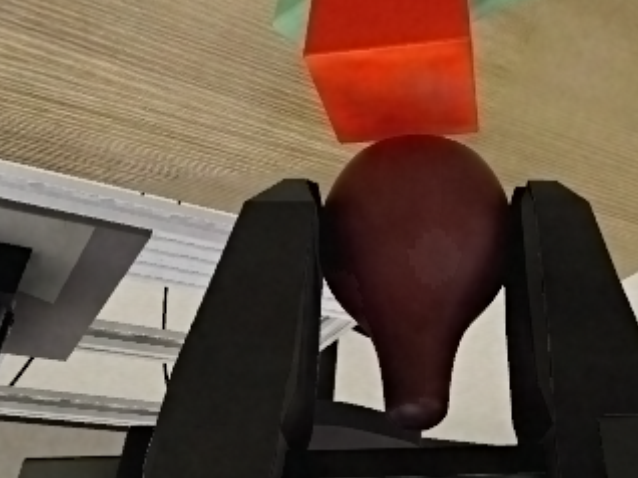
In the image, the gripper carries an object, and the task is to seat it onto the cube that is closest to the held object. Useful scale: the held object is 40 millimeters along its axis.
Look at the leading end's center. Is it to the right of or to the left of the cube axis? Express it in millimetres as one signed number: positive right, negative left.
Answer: +3.4

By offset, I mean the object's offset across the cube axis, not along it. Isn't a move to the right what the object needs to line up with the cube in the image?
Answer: No

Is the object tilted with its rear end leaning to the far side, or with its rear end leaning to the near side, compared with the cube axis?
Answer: Near side

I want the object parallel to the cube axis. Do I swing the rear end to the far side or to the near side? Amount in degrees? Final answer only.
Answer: 12° to the far side

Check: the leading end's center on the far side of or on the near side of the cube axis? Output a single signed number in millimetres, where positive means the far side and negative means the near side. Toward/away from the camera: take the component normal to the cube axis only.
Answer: +6.7

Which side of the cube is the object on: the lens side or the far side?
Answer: the far side

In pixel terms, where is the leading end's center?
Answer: (417,190)

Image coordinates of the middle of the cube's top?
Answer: (399,98)

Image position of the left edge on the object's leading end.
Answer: (334,191)

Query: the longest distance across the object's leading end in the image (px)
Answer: 164

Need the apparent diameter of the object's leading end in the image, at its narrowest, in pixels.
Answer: 111

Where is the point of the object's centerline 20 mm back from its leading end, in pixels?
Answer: (416,290)

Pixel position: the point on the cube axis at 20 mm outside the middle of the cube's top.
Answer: (397,195)

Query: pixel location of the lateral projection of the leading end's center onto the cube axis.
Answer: (397,171)

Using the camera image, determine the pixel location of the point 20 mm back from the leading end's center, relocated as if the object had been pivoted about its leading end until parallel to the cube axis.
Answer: (417,304)

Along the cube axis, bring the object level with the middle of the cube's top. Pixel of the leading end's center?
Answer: (417,119)

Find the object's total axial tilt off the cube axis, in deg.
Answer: 12
